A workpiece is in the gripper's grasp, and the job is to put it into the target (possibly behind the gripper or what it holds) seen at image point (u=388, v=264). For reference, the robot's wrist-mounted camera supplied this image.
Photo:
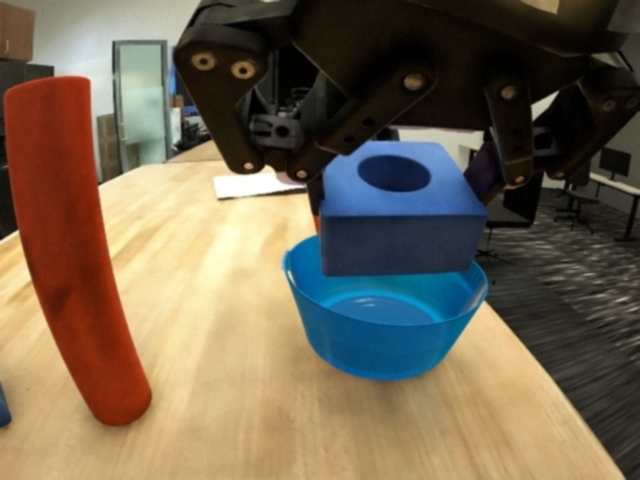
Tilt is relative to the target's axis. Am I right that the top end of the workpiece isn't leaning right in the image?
No
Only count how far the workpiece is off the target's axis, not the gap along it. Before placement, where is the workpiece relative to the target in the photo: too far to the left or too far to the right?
It's too far to the left.
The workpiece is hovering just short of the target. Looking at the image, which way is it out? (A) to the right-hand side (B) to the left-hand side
B
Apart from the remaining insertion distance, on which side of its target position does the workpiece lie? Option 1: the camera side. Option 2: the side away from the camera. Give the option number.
2
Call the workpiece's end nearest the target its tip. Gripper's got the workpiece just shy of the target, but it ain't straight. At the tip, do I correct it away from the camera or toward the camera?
Toward
